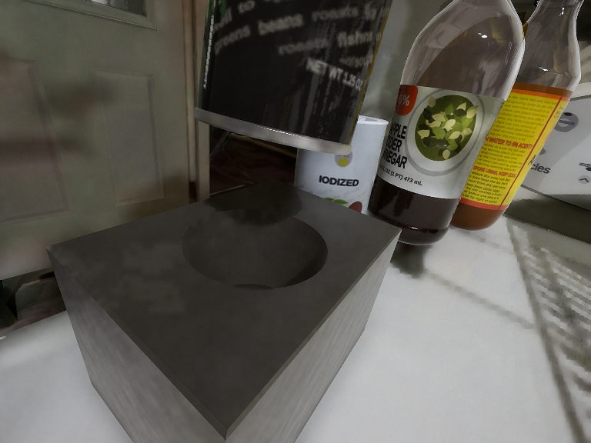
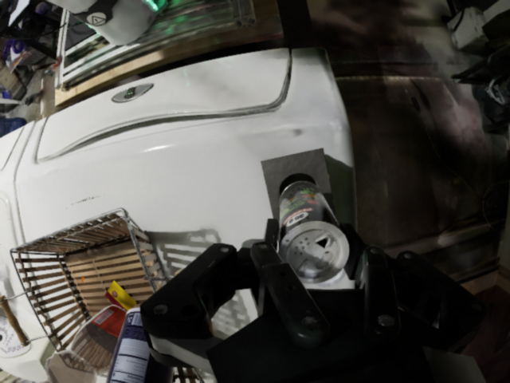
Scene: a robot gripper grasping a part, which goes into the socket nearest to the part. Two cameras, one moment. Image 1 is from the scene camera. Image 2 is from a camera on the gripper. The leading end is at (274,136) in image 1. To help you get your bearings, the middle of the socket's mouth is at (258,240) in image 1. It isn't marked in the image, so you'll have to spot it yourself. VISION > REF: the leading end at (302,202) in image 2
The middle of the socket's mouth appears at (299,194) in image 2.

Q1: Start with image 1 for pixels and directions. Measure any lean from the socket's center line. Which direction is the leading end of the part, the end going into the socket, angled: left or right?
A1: left
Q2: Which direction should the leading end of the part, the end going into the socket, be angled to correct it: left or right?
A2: right
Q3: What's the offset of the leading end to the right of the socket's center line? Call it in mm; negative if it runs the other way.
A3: 2
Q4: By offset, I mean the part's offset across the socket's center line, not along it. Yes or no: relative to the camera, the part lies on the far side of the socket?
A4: Yes
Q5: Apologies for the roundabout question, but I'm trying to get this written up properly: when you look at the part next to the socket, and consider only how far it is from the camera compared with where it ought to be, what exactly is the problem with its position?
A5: It's too far from the camera
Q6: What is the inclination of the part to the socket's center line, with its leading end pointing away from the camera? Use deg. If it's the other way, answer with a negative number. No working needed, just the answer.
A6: -7
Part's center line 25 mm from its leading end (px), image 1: (296,26)
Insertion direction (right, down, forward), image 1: [-0.14, 0.88, 0.46]
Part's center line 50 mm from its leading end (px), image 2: (307,225)
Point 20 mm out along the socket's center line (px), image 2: (300,197)
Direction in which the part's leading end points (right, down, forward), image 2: [0.10, -0.27, 0.96]
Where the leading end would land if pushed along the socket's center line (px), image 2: (300,197)
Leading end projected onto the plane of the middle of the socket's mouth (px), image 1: (264,235)
